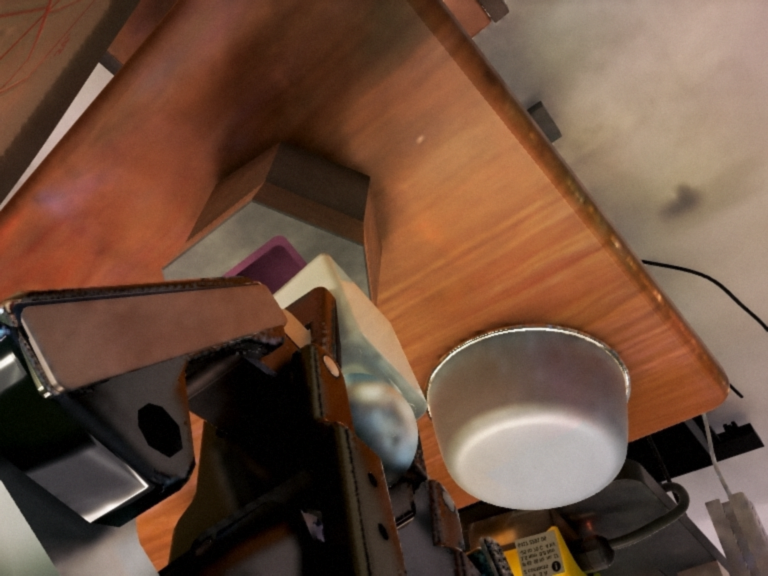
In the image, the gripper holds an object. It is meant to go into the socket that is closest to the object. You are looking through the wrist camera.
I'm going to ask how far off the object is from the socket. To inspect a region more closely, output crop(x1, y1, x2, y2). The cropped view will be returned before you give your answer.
crop(150, 80, 530, 460)
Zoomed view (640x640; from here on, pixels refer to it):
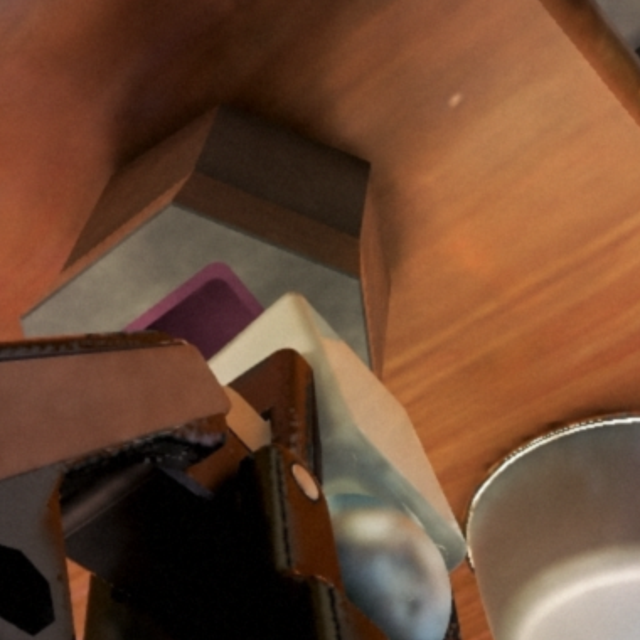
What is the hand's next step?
Swing the object's tail end 9° left and 6° away from the camera, pivoting on its leading end. Roll it 2° clockwise, as seen from its tail end. Shift the object 15.8 mm left and 10.9 mm away from the camera. Then slide it straight in.
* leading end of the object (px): x=283, y=411
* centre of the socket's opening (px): x=207, y=390
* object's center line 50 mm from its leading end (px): x=327, y=533
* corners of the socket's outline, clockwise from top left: x=82, y=374, x=218, y=273, x=329, y=404, x=197, y=497
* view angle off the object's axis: 22°
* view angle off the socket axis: 24°
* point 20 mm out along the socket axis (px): x=194, y=430
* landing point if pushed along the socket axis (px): x=290, y=361
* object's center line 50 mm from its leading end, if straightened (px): x=263, y=554
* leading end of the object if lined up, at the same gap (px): x=189, y=443
